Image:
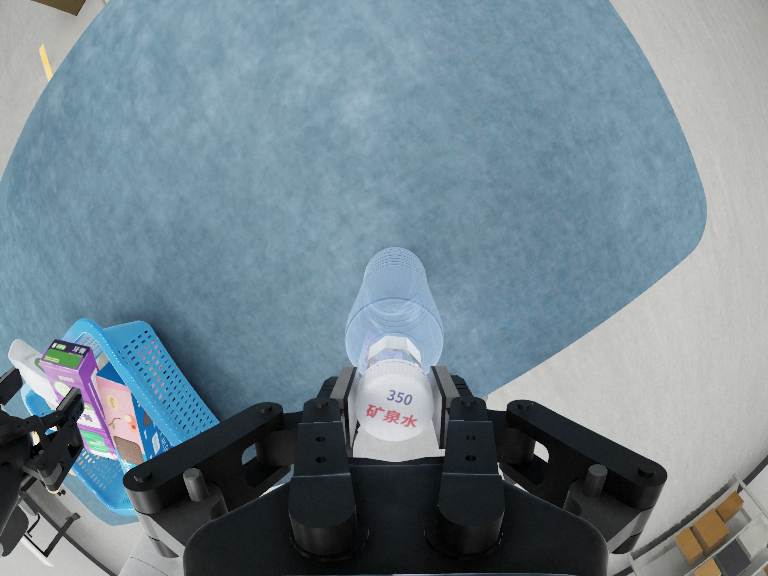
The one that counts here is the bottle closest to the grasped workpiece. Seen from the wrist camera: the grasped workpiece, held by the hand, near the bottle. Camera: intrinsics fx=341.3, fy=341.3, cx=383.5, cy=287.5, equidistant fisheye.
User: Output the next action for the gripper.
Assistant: Tilt the grasped workpiece's back end 8.0° further from the camera, pivoting on its leading end. Move the grasped workpiece 2.3 mm nearer to the camera. Then push it straight on.
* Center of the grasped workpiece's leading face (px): [394, 392]
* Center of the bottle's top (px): [393, 372]
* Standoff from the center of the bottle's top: 13.8 mm
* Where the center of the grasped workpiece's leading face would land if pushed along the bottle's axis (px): [394, 376]
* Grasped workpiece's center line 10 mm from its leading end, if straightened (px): [394, 405]
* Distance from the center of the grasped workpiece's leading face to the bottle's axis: 2.4 mm
